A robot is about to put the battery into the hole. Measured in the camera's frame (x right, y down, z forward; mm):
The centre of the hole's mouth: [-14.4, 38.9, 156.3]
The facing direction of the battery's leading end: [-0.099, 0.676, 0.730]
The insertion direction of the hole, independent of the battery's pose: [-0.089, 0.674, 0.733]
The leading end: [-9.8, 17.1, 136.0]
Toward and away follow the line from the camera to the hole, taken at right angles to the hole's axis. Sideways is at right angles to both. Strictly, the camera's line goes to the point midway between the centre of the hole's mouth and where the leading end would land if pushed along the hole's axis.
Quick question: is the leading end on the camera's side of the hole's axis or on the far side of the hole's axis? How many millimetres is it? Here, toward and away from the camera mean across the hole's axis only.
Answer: far side, 2.3 mm
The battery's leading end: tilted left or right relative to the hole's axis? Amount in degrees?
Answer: left, 1°
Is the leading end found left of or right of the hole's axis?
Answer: right
